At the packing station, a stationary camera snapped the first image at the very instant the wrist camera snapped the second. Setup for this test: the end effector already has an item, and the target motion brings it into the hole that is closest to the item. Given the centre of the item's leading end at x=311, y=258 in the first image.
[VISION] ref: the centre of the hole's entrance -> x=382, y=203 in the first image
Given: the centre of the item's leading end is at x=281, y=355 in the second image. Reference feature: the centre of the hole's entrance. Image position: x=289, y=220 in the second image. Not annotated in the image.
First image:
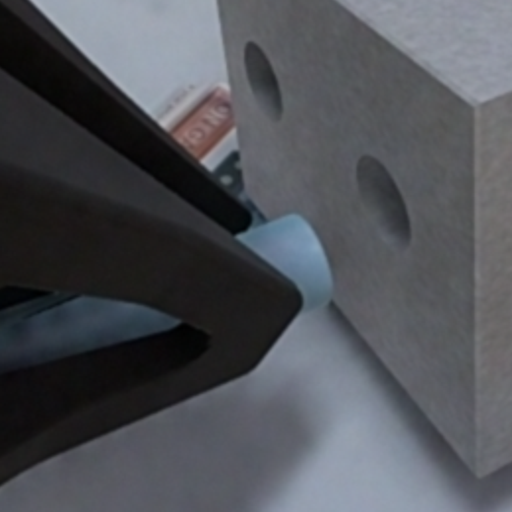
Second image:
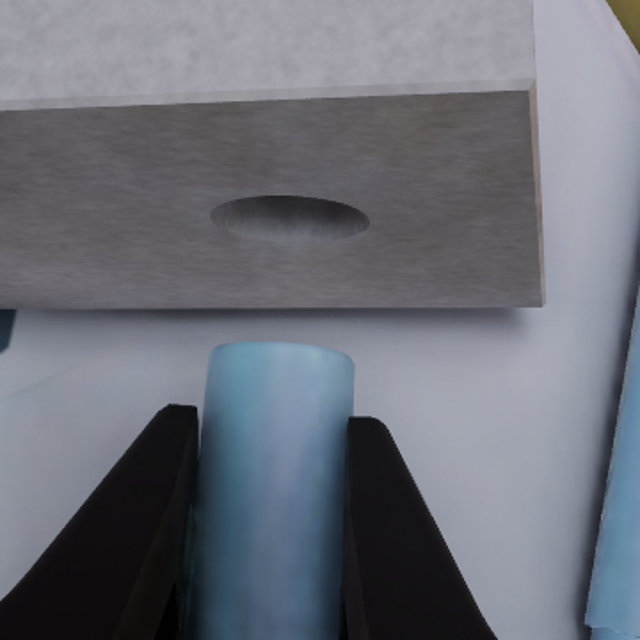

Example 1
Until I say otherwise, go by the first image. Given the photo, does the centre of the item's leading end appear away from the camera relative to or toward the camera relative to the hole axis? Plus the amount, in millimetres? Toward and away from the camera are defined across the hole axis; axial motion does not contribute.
5 mm away
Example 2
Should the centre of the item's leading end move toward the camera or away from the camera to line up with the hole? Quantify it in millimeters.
5 mm toward
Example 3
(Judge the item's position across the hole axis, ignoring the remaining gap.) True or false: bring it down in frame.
False
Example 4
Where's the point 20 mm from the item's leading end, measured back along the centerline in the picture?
x=182, y=311
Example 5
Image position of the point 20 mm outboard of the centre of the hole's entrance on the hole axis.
x=257, y=255
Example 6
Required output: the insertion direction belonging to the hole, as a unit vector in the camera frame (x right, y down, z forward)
[0.88, -0.31, 0.36]
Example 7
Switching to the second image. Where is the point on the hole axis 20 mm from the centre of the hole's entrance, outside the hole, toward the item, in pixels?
x=280, y=443
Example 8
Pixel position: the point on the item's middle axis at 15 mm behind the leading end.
x=271, y=525
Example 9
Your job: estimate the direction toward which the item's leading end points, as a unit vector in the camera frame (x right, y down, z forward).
[0.06, -0.92, 0.39]
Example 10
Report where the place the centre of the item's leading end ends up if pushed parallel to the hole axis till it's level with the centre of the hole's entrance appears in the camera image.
x=286, y=238
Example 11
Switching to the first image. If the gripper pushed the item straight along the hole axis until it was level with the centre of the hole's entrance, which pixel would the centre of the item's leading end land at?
x=379, y=229
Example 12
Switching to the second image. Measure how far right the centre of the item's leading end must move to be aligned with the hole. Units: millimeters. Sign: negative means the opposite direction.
0
